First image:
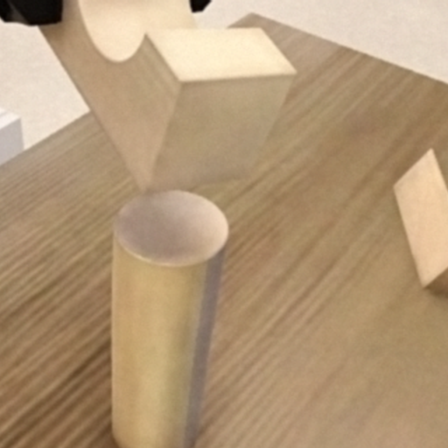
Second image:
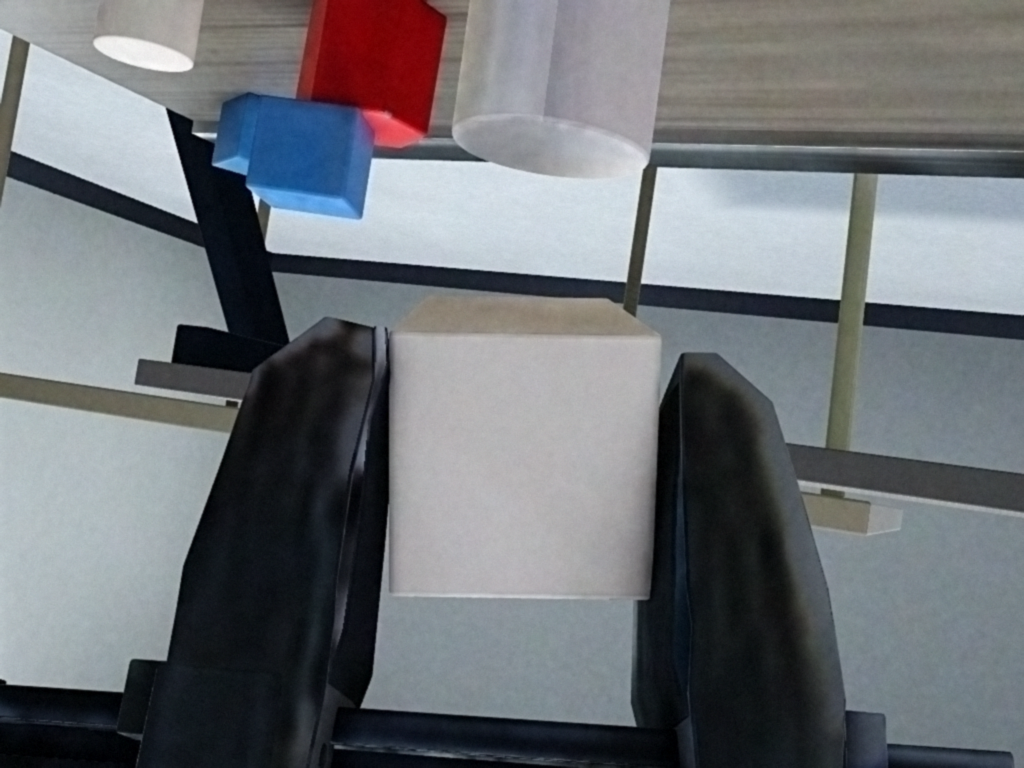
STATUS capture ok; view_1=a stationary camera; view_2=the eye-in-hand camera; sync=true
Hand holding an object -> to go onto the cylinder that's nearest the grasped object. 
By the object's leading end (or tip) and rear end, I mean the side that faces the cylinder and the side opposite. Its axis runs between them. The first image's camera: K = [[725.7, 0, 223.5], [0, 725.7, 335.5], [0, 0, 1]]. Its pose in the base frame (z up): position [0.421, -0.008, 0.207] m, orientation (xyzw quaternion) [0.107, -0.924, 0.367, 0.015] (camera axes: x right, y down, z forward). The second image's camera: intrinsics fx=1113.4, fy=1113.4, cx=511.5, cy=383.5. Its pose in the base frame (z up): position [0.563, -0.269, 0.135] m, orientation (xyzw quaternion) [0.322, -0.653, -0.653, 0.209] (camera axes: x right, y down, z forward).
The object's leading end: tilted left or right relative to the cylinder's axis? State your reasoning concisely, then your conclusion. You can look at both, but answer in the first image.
Leading end at (138, 96)
20 mm back along its center line: (159, 21)
If it were straight, that would be at (140, 12)
The difference has a component of 19.6 px right
At about 4.58 px/mm, that's 19.6 / 4.58 = 4.3 mm
Its rear end leans asin(4.3 / 20) = 12° that way, so its leading end points left
=> left

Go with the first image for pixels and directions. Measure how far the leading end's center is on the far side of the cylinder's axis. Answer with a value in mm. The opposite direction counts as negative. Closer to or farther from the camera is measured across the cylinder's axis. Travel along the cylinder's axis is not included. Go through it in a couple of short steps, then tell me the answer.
The first image: leading end at (138, 96), cylinder at (172, 223)
The second image: leading end at (521, 311), cylinder at (549, 154)
Let g be the gap along the axis, d the offset away from the first image's camera, and s the offset to the right in the first image
s ≈ -9.7 mm
In the first image it looks 29.6 mm out along the axis: 0.78 g + 0.62 d + 0.02 s = 29.6
In the second image it looks 20.6 mm out along the axis: 0.96 g - 0.23 d + 0.14 s = 20.6
Solving: g = 26.4 mm, d = 14.8 mm
=> 14.8

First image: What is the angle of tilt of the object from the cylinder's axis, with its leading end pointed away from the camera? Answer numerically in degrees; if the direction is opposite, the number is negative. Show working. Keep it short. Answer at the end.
If it were straight, the object would be seen about 61° from end-on
It's seen about 55° from end-on
Its rear end leans 61 - 55 = 6° towards the camera, so its leading end points away from the camera
=> 6
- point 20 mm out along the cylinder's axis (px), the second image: (529, 285)
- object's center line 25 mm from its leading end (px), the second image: (517, 495)
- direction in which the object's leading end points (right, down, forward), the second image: [0.02, -0.99, -0.14]
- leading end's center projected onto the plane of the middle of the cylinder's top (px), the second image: (550, 117)
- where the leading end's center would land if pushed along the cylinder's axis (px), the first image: (136, 186)

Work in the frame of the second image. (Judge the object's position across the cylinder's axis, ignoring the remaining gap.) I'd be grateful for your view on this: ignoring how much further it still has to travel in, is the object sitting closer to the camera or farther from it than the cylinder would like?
closer
